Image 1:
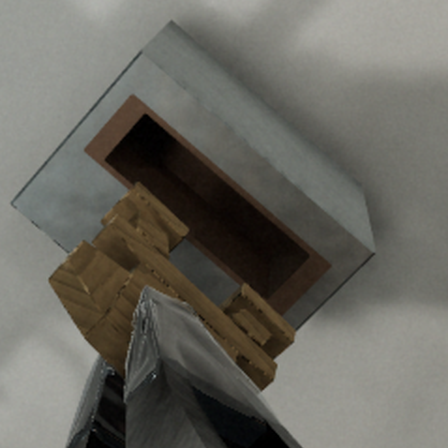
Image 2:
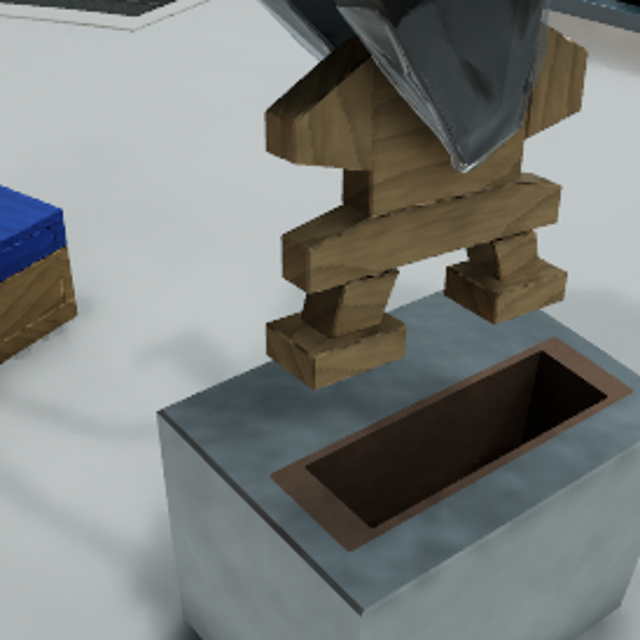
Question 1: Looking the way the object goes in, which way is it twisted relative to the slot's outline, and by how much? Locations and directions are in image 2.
Clockwise, 1.9°

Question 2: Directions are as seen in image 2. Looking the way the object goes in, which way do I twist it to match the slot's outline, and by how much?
Counterclockwise, 1.9°

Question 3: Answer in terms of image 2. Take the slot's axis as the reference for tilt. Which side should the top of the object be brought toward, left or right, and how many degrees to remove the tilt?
Right, 1.9°

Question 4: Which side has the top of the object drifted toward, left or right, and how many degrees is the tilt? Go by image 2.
Left, 1.9°

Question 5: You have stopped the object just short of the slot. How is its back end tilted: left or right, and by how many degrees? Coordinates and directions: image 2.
Left, 1.9°

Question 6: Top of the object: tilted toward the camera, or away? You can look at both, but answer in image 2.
Away

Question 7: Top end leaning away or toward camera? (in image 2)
away

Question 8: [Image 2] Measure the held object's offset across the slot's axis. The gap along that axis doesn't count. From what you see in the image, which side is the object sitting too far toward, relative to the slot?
The left

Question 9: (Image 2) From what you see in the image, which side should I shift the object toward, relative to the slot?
The right
